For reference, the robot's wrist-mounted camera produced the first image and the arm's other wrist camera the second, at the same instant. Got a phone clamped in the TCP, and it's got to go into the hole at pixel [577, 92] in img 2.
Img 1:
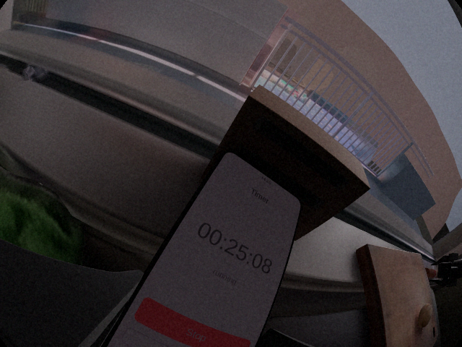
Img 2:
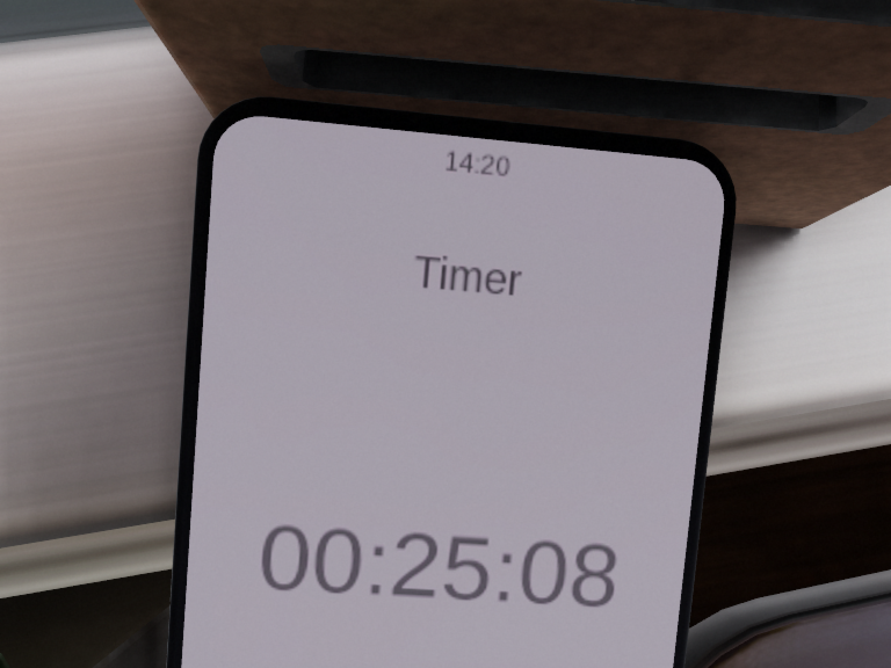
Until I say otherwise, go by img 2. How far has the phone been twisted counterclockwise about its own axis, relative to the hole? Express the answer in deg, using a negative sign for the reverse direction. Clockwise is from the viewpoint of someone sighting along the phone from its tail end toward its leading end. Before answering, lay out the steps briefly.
Across its leading end, its midline runs from (238, 98) to (705, 146)
Matched to the hole, that would run from (240, 101) to (709, 144)
So it's rolled about 3° clockwise
Answer: -3

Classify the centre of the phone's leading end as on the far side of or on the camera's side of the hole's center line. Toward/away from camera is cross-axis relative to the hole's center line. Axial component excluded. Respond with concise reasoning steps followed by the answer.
Img 2: leading end at (477, 122), hole at (577, 92)
Img 1: leading end at (264, 177), hole at (282, 179)
Let g be the gap along the axis, d the offset away from img 2's camera, and s the offset to the right in img 2
s ≈ -13.3 mm
In img 2 it looks 4.0 mm out along the axis: 0.91 g + 0.42 d + 0.03 s = 4.0
In img 1 it looks 0.1 mm out along the axis: 0.62 g + 0.73 d + 0.3 s = 0.1
Solving: g = 3.7 mm, d = 2.5 mm
Answer: far side

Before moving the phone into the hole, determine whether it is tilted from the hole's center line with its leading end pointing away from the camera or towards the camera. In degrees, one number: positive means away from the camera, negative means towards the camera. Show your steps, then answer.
If it were straight, the phone would be seen about 67° from end-on
It's seen about 78° from end-on
Its tail end leans 78 - 67 = 11° away from the camera, so its leading end points towards the camera
Answer: -11

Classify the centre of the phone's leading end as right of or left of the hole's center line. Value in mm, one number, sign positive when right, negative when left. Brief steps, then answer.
Leading end at (477, 122), hole at (577, 92)
Gap along the axis ≈ 3.7 mm
Pushed straight in, it lands at (479, 97)
Its miss has a component of 98.0 px left
Scale that way ≈ 7.4 px/mm
Offset = 98.0 / 7.4 = 13.2 mm
Answer: -13.2

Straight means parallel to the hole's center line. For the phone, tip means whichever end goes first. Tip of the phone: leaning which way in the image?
Right

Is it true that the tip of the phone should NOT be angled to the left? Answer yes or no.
no
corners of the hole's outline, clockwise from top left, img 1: (244, 147), (321, 200), (312, 207), (237, 157)
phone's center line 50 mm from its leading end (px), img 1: (240, 235)
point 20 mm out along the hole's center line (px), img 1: (279, 197)
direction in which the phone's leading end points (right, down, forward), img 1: [0.39, -0.68, 0.62]
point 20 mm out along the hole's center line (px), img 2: (569, 238)
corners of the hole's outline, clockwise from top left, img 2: (291, 48), (875, 99), (828, 131), (304, 86)
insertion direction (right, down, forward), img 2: [0.07, -0.99, 0.12]
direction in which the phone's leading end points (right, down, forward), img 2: [0.09, -0.99, -0.07]
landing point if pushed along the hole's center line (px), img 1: (265, 174)

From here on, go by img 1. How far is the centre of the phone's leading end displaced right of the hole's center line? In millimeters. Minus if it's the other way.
-13.3

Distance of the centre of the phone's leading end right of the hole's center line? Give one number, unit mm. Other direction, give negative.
-13.3
